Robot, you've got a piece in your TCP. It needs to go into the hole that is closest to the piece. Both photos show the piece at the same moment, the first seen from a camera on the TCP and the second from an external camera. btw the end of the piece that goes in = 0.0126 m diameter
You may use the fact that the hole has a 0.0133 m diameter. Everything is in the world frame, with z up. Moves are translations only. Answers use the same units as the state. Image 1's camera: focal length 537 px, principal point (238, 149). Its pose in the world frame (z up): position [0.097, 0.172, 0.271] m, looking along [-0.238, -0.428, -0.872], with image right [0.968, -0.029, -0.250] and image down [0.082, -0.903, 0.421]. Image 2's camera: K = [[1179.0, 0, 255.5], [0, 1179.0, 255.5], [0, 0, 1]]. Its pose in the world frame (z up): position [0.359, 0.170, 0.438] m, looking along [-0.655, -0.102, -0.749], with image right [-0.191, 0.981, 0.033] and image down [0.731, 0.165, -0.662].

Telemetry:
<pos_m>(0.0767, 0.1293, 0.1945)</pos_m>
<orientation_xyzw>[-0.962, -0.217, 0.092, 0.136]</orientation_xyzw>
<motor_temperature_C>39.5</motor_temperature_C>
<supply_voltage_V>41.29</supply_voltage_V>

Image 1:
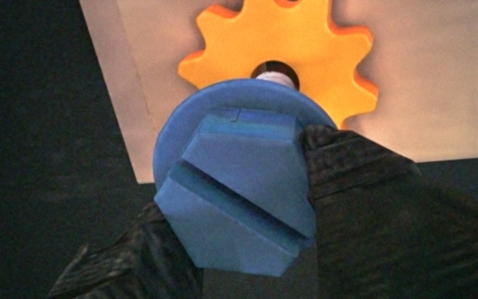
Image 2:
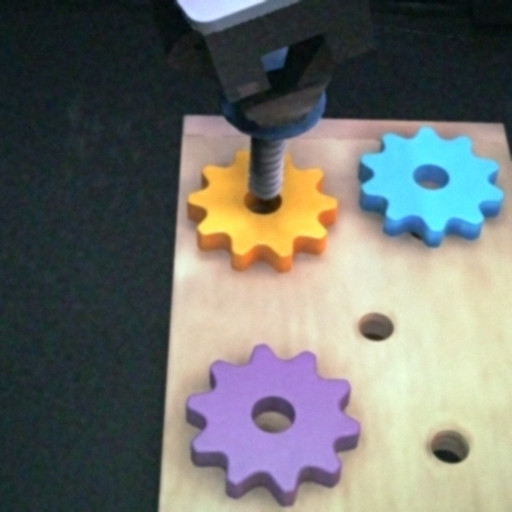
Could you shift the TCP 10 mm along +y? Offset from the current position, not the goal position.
(0.0000, 0.0100, 0.0000)

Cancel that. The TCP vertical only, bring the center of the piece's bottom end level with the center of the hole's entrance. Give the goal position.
(0.0767, 0.1293, 0.1882)
